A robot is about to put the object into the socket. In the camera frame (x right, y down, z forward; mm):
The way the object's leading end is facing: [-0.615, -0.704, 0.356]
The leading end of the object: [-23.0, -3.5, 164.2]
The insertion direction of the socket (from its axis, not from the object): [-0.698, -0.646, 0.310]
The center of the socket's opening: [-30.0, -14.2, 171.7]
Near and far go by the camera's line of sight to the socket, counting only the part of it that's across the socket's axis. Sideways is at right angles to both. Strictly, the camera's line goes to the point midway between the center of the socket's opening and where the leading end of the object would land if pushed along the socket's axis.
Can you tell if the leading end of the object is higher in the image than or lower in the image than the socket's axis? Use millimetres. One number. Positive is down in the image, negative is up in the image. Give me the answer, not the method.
3.3
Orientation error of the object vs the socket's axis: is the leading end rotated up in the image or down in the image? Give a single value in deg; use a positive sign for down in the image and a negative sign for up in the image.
-5.9
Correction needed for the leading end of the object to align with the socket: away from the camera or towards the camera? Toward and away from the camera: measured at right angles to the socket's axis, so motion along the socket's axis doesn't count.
Away
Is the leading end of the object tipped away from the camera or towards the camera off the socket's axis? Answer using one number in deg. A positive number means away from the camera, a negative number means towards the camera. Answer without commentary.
2.4
